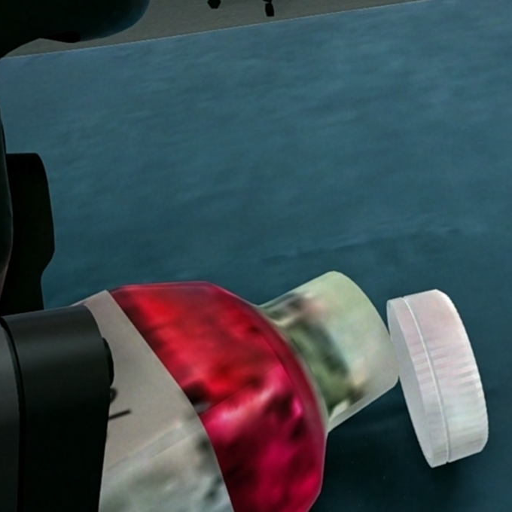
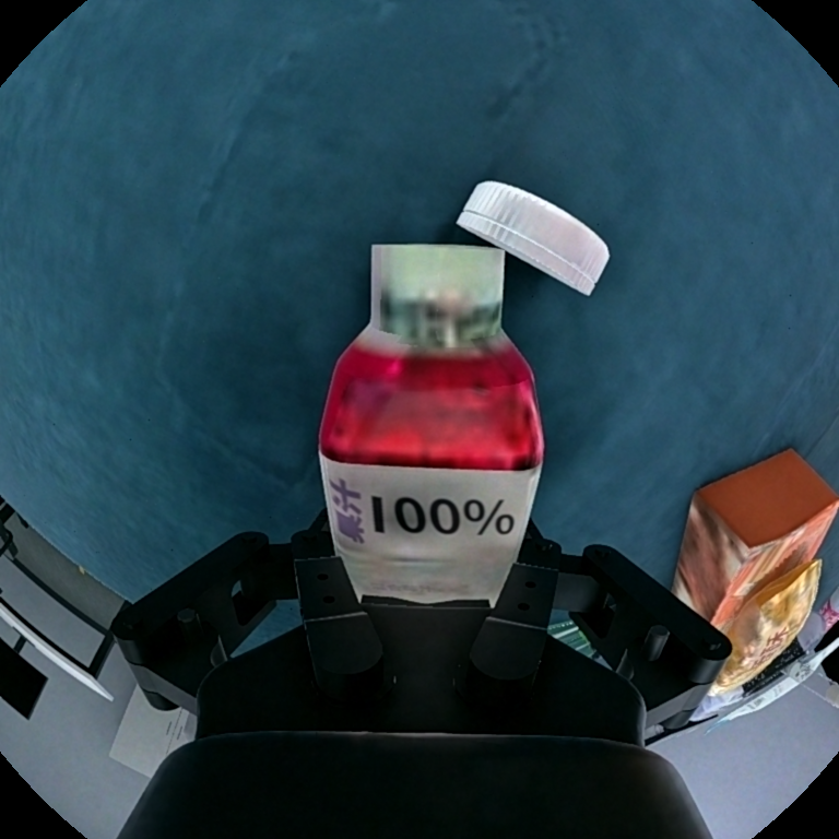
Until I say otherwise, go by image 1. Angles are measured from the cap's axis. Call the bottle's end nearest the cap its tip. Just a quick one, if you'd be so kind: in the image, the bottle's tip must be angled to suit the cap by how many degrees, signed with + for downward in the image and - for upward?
+15.5°
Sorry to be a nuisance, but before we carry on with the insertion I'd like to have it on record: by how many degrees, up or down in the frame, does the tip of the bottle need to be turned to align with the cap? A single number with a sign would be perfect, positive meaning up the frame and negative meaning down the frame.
-15.5°
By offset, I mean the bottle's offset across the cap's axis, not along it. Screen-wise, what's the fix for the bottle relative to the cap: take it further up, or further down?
Take it further down on the screen.
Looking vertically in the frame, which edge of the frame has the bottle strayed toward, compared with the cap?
The top edge
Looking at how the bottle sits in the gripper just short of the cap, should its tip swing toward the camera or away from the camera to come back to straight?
Its tip should swing 18.4° toward the camera.
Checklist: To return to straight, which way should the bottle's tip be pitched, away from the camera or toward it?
The tip should be pitched 18.4° toward the camera.
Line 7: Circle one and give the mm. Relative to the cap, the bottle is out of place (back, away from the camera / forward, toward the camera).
Back, away from the camera, 14.9 mm
